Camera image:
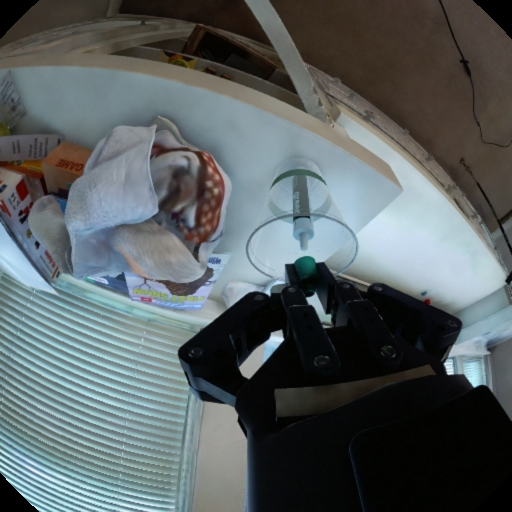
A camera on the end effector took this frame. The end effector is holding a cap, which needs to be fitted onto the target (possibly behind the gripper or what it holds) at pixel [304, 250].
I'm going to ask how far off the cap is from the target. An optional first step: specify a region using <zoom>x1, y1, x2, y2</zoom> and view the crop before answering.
<zoom>250, 230, 350, 330</zoom>
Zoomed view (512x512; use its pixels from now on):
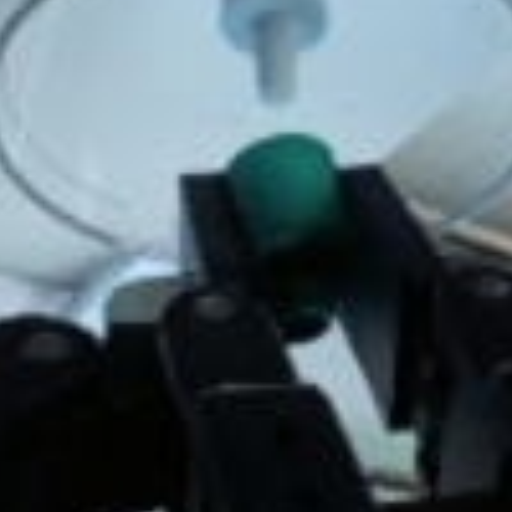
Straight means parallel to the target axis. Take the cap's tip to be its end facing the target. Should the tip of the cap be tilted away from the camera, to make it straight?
No
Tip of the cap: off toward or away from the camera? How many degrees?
Away, 6°
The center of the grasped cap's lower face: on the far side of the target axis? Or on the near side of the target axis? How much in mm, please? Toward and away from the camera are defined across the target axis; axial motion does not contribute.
near side, 0.5 mm
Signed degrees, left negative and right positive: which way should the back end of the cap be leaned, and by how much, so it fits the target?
-5°
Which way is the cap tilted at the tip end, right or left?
Left
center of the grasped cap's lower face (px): [277, 170]
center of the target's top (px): [277, 102]
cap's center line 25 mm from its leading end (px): [296, 311]
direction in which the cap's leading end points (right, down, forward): [0.03, -0.74, 0.67]
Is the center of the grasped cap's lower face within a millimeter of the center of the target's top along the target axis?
no
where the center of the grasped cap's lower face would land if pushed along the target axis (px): [275, 100]
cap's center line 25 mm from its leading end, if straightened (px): [281, 321]
